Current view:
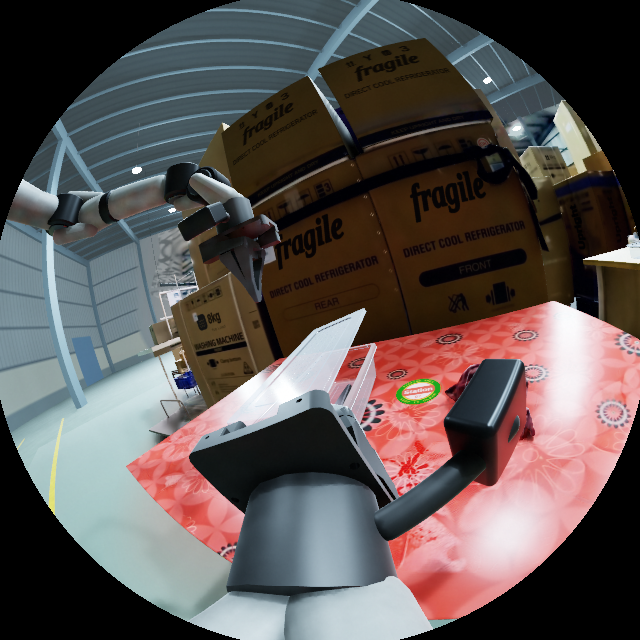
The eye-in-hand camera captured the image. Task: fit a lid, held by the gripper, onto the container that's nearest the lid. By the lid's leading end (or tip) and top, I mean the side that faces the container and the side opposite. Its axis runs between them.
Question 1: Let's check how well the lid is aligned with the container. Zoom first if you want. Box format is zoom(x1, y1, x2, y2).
zoom(180, 260, 430, 510)
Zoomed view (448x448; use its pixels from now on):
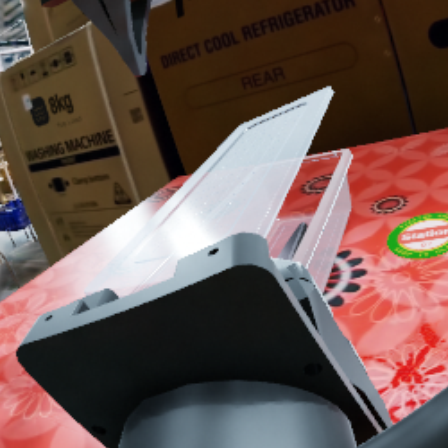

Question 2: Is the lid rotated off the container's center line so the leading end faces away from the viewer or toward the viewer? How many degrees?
0°

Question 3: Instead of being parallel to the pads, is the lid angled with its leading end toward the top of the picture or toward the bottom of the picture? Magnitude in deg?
Can't tell exactly from this view: probably between 60° down and 110° down. A closer look or another angle would help.

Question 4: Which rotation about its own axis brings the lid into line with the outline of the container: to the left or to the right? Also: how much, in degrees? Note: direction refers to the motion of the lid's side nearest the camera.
left, 1°

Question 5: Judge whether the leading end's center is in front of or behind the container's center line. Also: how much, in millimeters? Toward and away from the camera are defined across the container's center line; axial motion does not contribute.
Hard to tell from this view: somewhere between 6 mm in front and 10 mm behind. A closer look or another angle would help.

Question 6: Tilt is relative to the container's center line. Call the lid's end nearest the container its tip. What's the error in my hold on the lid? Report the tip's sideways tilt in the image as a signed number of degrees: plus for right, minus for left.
11°

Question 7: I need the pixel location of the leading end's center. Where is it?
(243, 170)

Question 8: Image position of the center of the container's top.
(258, 216)

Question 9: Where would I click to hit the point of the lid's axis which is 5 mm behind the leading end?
(240, 165)

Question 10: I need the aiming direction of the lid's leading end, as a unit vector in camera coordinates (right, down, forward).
[0.47, 0.87, 0.14]

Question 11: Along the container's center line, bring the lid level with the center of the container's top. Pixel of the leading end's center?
(258, 216)
